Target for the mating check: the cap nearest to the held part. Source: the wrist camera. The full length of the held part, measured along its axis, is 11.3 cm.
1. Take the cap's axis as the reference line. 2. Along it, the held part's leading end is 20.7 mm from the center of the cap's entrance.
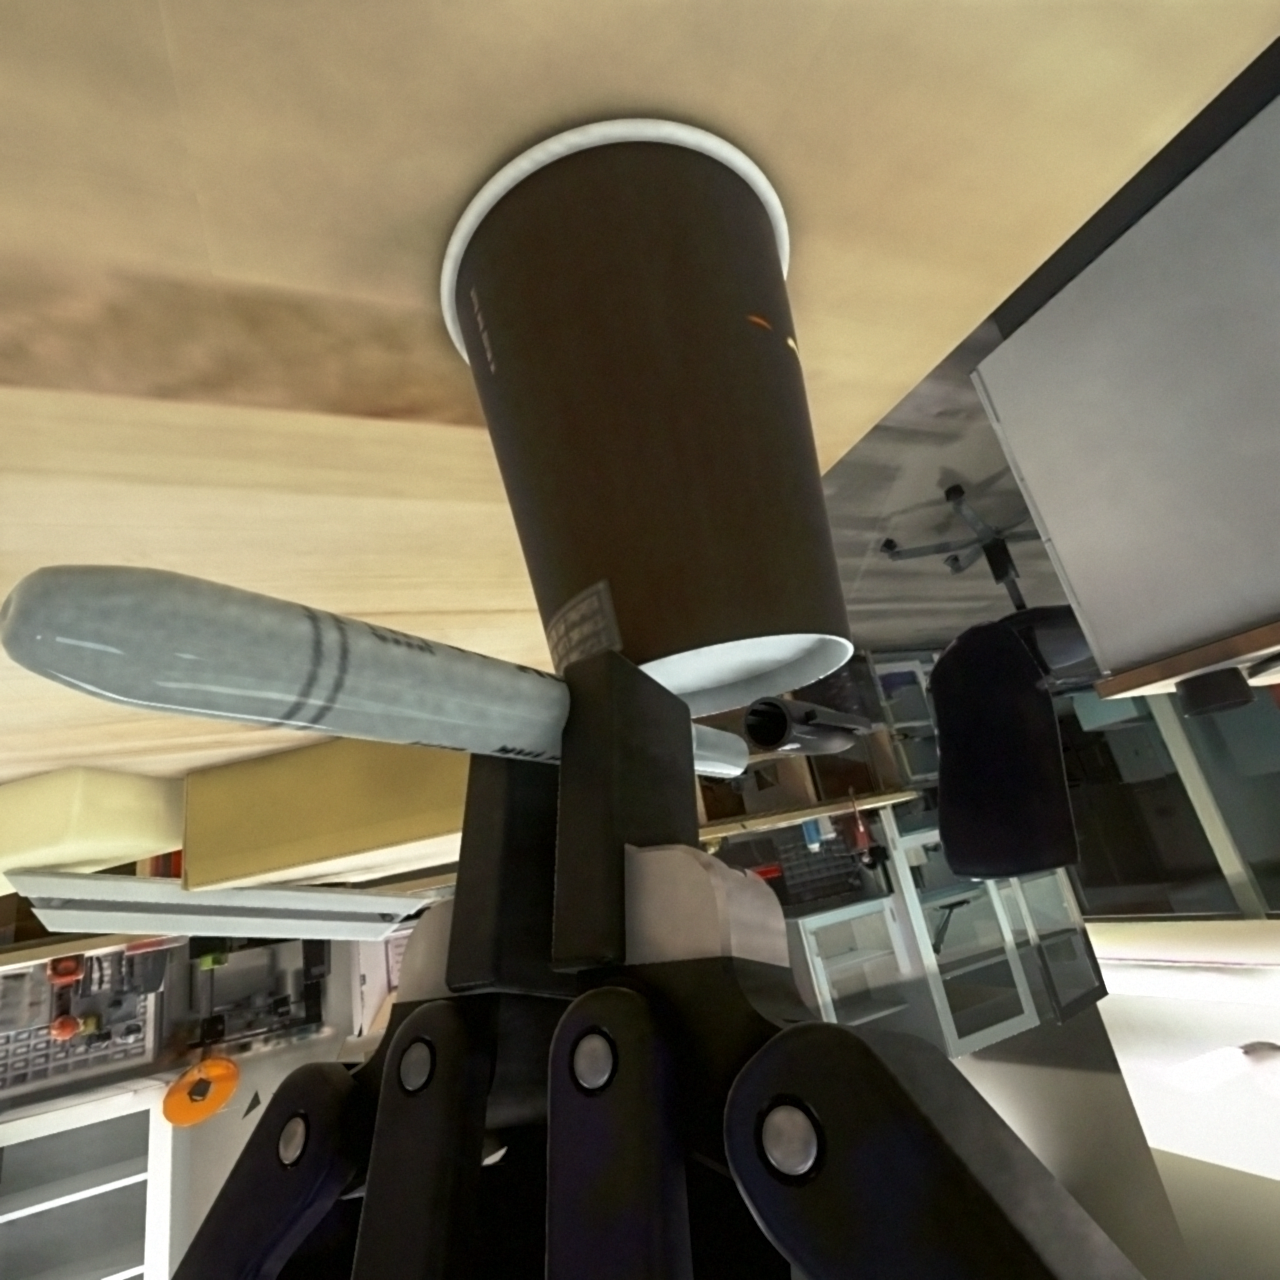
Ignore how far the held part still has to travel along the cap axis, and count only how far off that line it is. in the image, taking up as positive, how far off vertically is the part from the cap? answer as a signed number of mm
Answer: -7.4 mm
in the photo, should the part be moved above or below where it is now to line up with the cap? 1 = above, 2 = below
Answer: 1
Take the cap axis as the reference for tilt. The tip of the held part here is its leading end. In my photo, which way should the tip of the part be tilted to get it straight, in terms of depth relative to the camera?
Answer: Toward the camera
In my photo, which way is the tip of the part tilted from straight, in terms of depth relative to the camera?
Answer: Away from the camera
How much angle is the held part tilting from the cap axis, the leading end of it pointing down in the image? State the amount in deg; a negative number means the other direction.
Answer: 4
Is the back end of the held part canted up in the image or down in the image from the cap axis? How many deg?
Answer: Up, 4°
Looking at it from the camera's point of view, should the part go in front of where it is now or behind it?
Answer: behind
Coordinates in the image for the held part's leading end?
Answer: x=728, y=755
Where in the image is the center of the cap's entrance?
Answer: x=766, y=723
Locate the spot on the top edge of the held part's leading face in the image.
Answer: x=730, y=733
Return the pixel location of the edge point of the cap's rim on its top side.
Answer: x=768, y=701
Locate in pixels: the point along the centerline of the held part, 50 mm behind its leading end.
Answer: x=582, y=726
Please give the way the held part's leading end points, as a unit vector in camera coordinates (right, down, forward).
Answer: [0.52, 0.22, 0.82]
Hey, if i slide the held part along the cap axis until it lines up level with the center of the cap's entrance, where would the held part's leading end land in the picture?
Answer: x=775, y=757
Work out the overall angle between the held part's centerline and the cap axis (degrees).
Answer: 7°
